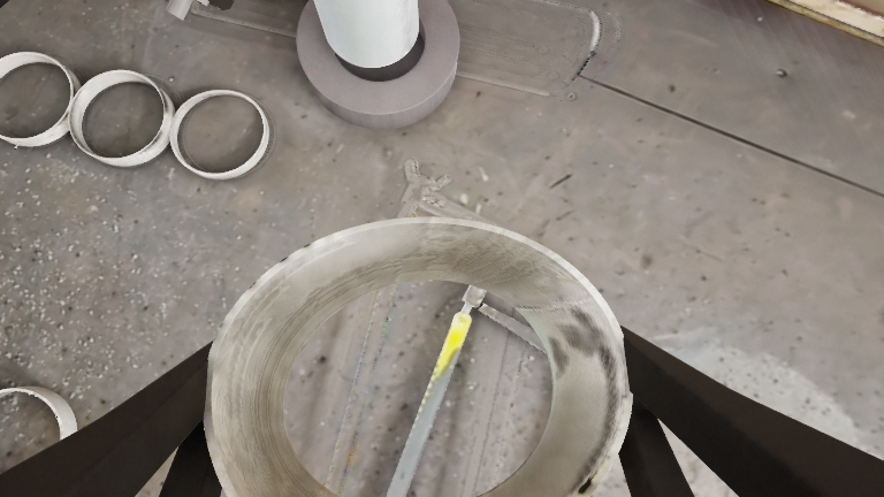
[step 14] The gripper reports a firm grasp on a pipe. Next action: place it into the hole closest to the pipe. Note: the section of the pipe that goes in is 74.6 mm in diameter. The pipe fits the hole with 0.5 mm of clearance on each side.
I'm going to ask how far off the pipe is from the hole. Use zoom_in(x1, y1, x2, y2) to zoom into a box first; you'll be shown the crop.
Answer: zoom_in(260, 0, 460, 200)
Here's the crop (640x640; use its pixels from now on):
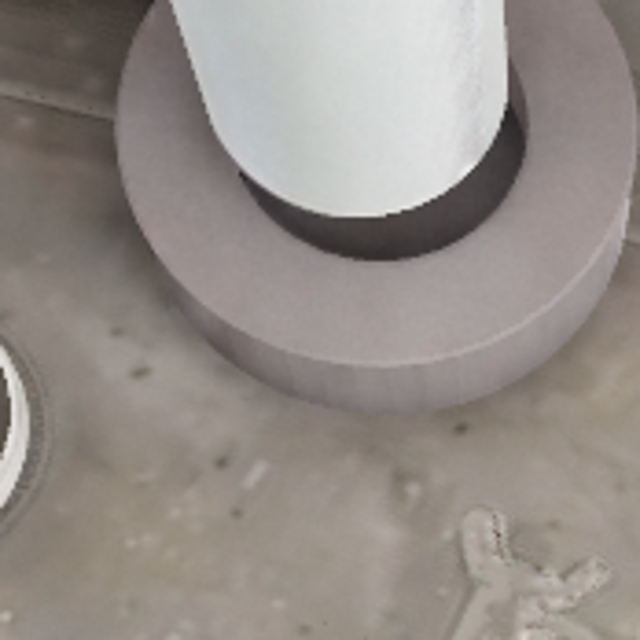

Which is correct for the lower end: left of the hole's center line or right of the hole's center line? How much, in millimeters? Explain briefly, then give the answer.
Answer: Lower end at [357, 84], hole at [378, 120]
Gap along the axis ≈ 7.9 mm
Pushed straight in, it lands at [360, 103]
Its miss has a component of 16.2 px left
Scale that way ≈ 4.02 px/mm
Offset = 16.2 / 4.02 = 4.0 mm
=> Left, 4.0 mm

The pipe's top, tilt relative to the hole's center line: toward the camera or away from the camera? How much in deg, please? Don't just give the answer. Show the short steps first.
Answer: If it were straight, the pipe would be seen about 33° from end-on
It's seen about 38° from end-on
Its top leans 38 - 33 = 5° away from the camera, so its lower end points toward the camera
=> Away, 5 deg

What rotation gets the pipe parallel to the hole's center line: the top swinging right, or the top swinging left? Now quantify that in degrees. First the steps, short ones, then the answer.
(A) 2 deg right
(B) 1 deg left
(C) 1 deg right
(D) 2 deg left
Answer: Lower end at [357, 84]
20 mm back along its center line: [347, 27]
If it were straight, that would be at [350, 33]
The difference has a component of 2.9 px left
At about 4.3 px/mm, that's 2.9 / 4.3 = 0.7 mm
Its top leans asin(0.7 / 20) = 2° that way, so its lower end points right
=> A

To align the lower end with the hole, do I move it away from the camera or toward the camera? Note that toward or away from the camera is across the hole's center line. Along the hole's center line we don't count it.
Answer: Toward

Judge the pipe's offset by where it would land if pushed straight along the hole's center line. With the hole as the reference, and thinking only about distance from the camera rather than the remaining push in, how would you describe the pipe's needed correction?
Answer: Closer to the camera
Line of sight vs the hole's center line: 32 deg
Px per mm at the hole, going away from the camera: 3.7
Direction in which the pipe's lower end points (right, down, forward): [-0.01, 0.25, 0.97]
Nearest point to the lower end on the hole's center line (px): [376, 102]
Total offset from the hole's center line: 6.6 mm
